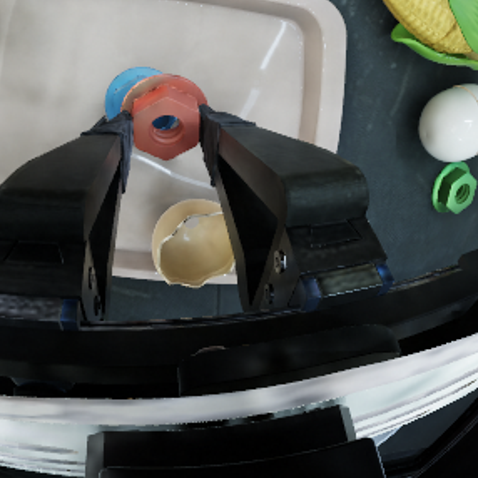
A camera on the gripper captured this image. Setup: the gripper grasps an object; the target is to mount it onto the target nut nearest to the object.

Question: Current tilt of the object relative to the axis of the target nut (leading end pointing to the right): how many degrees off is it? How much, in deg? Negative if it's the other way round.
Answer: -2

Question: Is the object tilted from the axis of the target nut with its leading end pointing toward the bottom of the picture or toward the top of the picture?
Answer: Up

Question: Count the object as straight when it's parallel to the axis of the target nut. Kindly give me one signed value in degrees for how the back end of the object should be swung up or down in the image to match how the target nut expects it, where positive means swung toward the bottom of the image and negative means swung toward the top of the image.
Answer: -16°

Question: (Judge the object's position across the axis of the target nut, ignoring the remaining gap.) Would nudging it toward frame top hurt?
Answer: Yes

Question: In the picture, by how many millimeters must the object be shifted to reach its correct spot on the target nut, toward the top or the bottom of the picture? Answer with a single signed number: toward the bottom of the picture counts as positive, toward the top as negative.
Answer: +1.6 mm

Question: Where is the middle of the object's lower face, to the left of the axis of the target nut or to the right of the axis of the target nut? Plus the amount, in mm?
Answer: 9.6 mm right

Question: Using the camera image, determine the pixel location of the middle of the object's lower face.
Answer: x=164, y=113

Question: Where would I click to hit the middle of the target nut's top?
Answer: x=141, y=109

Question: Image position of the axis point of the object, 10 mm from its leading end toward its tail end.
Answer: x=166, y=126

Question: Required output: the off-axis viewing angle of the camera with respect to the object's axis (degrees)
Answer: 29

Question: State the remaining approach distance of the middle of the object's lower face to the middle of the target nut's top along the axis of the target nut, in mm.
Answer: Can't tell exactly when looking along the axis: roughly 7 to 25 mm. A look from the side would help.

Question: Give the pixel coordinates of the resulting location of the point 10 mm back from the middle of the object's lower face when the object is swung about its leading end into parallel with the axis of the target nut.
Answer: x=165, y=119

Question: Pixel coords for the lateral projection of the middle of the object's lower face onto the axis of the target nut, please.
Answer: x=140, y=117

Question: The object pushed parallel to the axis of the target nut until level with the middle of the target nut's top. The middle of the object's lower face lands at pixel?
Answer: x=163, y=106
